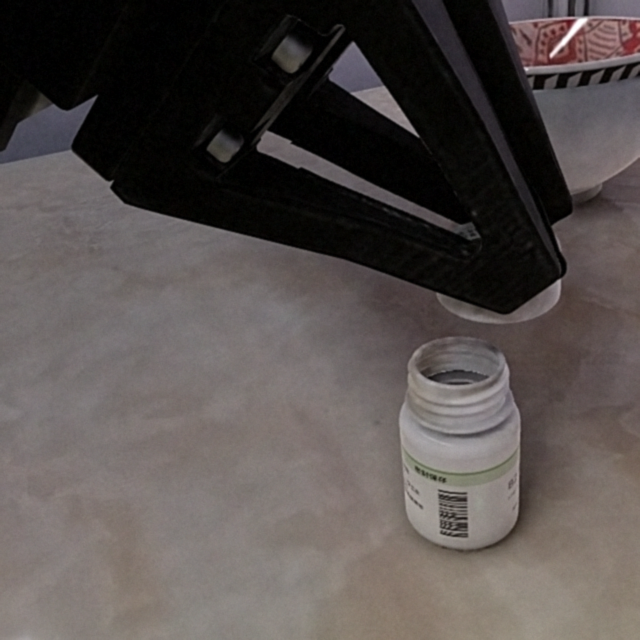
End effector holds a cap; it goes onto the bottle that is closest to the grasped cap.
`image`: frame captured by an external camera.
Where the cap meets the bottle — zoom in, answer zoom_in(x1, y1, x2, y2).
zoom_in(360, 220, 630, 490)
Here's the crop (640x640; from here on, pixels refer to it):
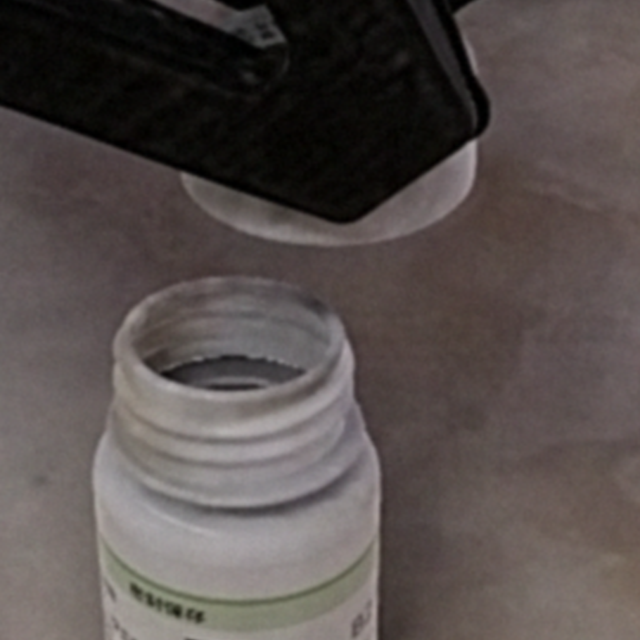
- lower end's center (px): (325, 167)
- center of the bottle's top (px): (229, 333)
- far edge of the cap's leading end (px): (321, 97)
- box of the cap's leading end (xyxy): [182, 97, 474, 246]
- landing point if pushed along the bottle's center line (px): (324, 336)
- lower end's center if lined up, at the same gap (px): (224, 166)
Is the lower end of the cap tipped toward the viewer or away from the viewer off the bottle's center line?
away
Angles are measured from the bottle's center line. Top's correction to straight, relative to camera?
4° away from the camera.
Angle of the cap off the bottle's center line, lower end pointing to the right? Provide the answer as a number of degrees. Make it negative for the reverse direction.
-1
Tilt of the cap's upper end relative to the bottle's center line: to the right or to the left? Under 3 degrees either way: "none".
none
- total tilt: 4 degrees
